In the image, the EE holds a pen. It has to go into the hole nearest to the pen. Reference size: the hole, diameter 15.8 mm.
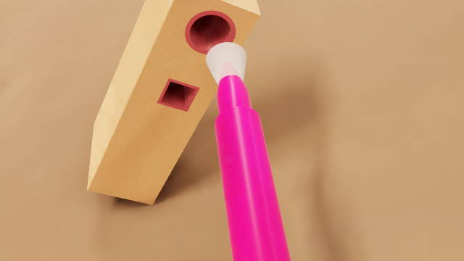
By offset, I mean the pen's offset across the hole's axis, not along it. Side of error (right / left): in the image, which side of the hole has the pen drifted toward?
Right
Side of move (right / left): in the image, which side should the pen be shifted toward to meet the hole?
Left
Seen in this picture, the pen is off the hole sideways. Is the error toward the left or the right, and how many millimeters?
Toward the right, 4 mm
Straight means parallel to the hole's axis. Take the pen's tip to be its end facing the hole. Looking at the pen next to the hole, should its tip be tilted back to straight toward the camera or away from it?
Its tip should be tilted back away from the camera.
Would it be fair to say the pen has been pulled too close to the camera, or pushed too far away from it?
pushed
